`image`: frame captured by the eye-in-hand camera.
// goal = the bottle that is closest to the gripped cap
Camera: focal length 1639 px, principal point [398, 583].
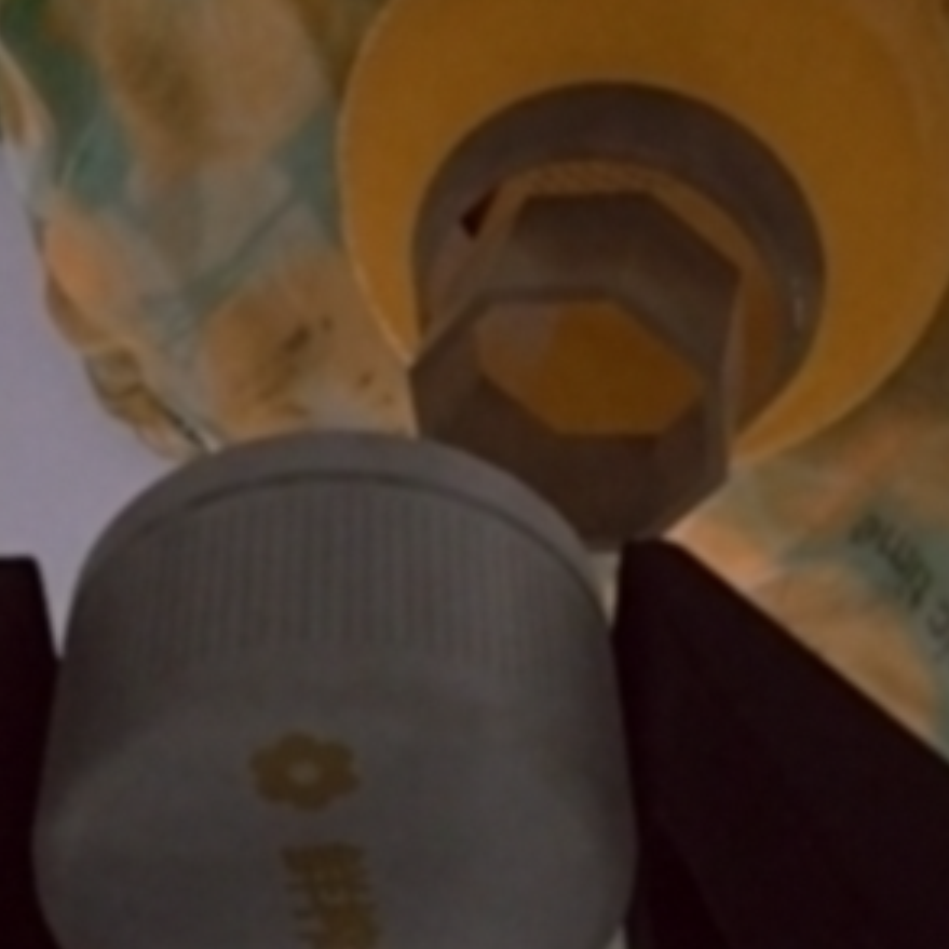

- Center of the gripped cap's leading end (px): [339, 645]
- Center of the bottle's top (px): [565, 426]
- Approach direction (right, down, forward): [0.25, -0.60, 0.76]
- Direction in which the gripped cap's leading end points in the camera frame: [-0.02, -0.64, 0.77]
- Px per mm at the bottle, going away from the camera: 10.9
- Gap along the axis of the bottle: 36.6 mm
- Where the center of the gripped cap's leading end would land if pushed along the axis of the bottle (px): [474, 337]

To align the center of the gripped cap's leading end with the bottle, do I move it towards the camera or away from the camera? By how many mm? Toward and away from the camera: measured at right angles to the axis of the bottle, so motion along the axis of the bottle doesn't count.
4.6 mm away

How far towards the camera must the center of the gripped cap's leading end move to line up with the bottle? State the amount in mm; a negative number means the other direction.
-4.6

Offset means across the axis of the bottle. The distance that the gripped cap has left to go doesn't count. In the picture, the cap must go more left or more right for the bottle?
More right

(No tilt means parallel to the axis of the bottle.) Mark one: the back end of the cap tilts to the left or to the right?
right

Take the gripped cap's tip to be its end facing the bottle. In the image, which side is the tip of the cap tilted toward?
Left
